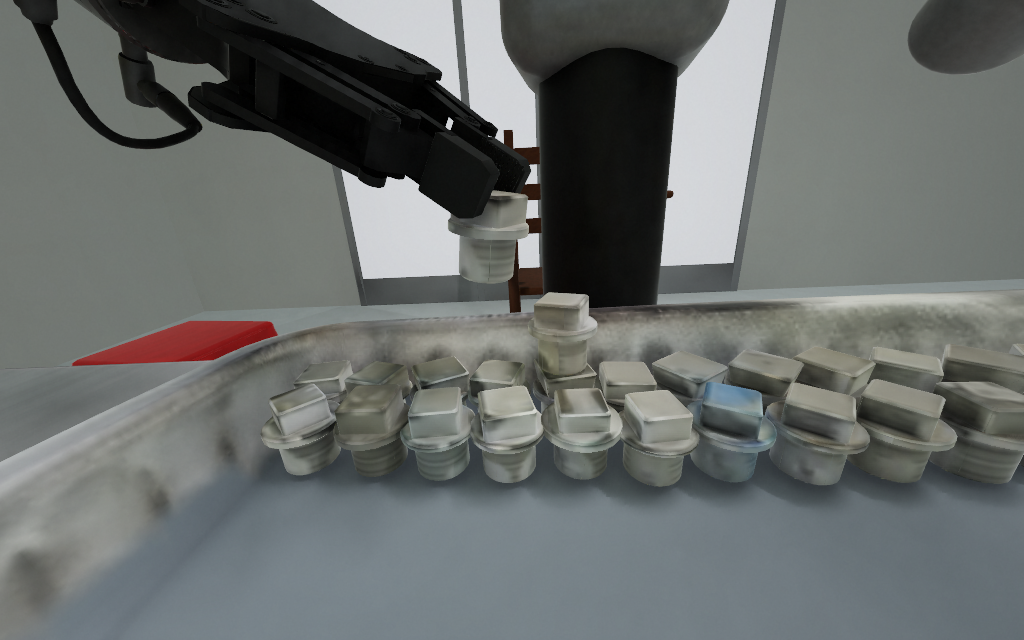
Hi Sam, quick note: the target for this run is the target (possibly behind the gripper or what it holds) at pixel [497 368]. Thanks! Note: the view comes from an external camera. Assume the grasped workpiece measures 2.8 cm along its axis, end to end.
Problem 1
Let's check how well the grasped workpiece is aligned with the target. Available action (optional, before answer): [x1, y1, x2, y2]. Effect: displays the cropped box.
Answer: [300, 140, 590, 430]
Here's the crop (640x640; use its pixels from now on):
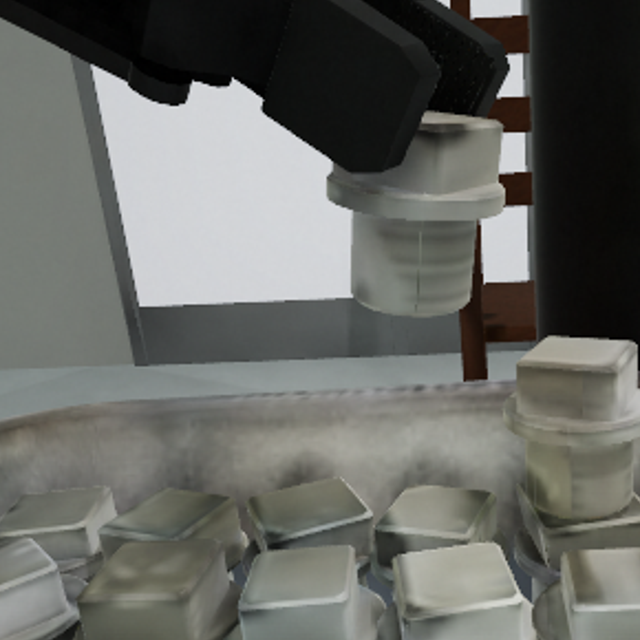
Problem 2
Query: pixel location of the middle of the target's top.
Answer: (436,505)
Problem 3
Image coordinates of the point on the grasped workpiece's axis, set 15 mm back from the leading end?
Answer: (415,206)
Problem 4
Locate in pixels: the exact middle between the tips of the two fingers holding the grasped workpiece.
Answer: (461,121)
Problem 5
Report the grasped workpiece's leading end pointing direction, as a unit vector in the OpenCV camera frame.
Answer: [-0.08, 0.90, 0.42]
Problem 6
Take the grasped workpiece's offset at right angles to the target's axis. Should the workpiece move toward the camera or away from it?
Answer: away
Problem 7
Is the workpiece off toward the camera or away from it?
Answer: toward
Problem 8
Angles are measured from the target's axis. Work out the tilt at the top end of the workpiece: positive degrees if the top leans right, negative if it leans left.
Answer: +7°
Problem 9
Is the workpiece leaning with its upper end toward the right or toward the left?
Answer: Its upper end is leaning toward the right.
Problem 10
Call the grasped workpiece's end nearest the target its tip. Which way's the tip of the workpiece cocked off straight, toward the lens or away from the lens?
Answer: Away
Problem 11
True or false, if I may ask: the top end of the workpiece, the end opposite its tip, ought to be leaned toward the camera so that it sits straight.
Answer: False
